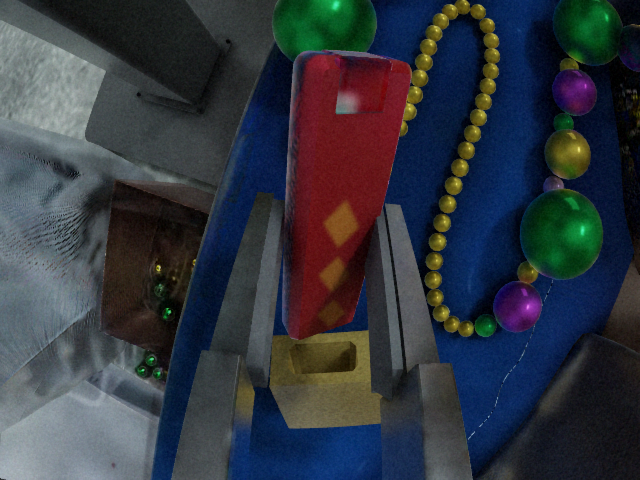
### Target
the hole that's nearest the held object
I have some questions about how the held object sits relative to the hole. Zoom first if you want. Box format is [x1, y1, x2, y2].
[160, 50, 510, 400]
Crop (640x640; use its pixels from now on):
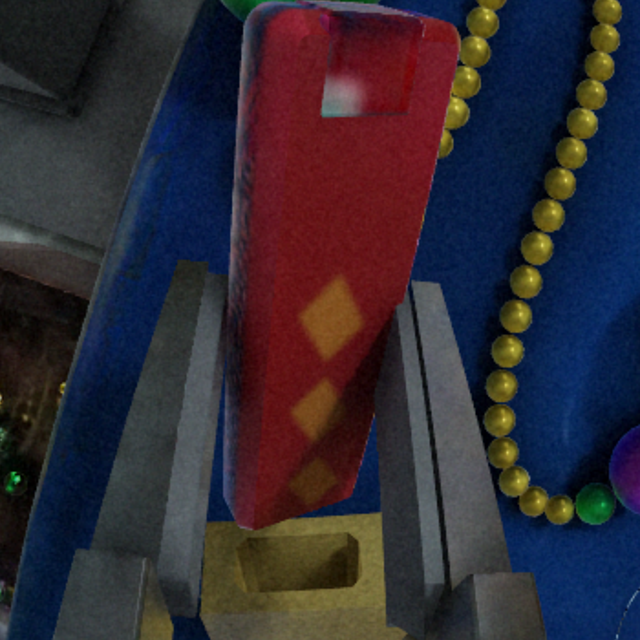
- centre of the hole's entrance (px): (297, 562)
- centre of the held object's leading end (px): (289, 498)
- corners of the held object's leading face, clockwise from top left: (221, 497), (330, 462), (355, 498), (242, 538)
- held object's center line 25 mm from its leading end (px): (304, 399)
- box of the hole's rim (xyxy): [233, 531, 363, 593]
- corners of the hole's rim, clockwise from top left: (236, 538), (357, 531), (363, 586), (233, 593)
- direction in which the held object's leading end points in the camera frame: [-0.10, 0.77, 0.63]
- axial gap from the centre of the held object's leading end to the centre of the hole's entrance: 23.7 mm
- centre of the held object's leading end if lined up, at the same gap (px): (289, 495)
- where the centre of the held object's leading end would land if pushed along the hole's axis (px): (297, 564)

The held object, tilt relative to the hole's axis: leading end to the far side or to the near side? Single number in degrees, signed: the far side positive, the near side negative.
1.1

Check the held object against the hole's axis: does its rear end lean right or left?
right

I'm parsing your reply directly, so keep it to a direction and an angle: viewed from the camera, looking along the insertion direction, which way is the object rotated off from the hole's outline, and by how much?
counterclockwise 24.8°

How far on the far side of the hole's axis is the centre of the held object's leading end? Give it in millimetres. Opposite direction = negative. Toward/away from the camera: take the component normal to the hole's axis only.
-0.6

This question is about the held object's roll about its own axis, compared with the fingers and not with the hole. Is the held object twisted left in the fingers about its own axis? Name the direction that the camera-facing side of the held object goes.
no
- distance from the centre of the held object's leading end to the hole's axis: 0.6 mm
